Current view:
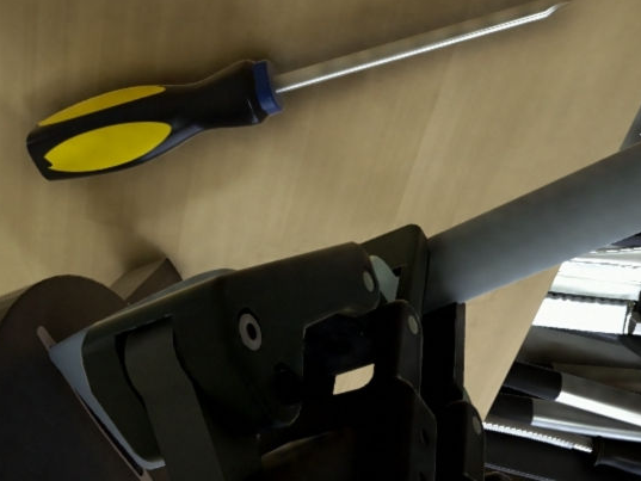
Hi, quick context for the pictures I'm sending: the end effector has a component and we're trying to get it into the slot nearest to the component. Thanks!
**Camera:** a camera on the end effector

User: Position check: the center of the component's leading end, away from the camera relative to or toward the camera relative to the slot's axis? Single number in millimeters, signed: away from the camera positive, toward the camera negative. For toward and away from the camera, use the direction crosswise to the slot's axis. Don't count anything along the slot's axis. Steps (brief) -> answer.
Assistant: Leading end at (95, 413), slot at (98, 412)
Gap along the axis ≈ 3.1 mm
Pushed straight in, it lands at (88, 416)
Its miss has a component of 10.8 px toward the camera
Scale that way ≈ 2.04 px/mm
Offset = 10.8 / 2.04 = 5.3 mm
=> -5.3
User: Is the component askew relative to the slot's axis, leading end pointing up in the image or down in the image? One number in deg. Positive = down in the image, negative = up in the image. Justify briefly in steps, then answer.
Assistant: Leading end at (95, 413)
50 mm back along its center line: (223, 360)
If it were straight, that would be at (229, 375)
The difference has a component of 16.1 px up in the image
At about 3.42 px/mm, that's 16.1 / 3.42 = 4.7 mm
Its tail end leans asin(4.7 / 50) = 5° that way, so its leading end points down in the image
=> 5
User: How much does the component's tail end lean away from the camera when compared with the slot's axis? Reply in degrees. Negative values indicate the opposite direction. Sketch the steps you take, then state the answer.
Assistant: If it were straight, the component would be seen about 51° from end-on
It's seen about 50° from end-on
Its tail end leans 51 - 50 = 1° toward the camera, so its leading end points away from the camera
=> -1
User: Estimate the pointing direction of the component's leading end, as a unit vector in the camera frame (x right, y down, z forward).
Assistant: [-0.85, 0.41, 0.33]
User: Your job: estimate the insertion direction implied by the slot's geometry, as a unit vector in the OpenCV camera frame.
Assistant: [-0.89, 0.32, 0.33]
